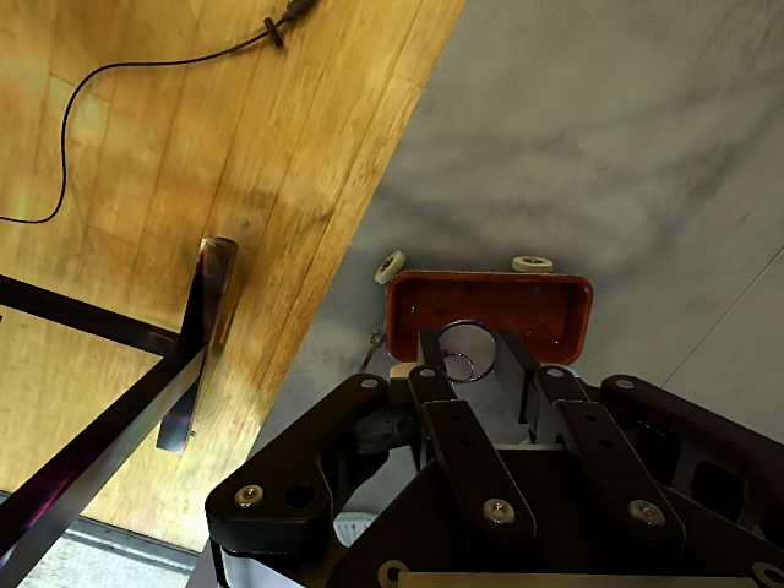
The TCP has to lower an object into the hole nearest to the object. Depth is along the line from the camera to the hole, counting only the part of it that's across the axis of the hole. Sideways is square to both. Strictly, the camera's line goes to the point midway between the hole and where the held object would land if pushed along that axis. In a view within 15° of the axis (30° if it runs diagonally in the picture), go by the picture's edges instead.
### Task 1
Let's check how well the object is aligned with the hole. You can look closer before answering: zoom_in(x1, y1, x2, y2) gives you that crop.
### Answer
zoom_in(240, 118, 710, 588)
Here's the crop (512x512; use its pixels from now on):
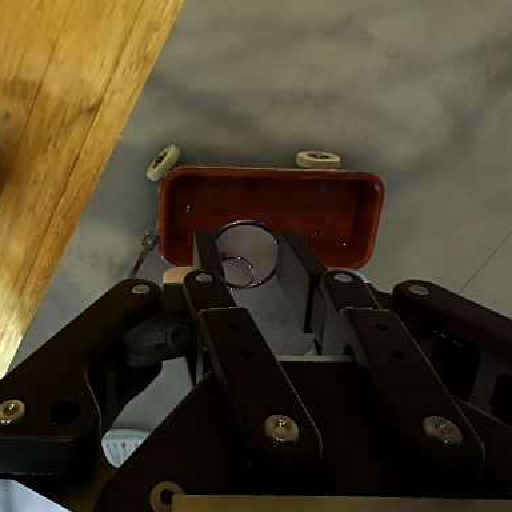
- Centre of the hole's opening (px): (269, 222)
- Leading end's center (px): (241, 254)
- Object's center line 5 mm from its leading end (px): (243, 260)
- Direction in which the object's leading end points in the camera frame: [0.00, -0.38, 0.93]
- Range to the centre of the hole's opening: 20.2 cm
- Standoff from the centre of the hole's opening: 28 mm
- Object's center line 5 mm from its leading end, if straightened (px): (243, 260)
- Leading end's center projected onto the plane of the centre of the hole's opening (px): (231, 225)
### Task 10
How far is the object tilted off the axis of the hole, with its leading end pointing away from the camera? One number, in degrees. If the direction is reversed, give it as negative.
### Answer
-2
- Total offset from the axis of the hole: 17 mm
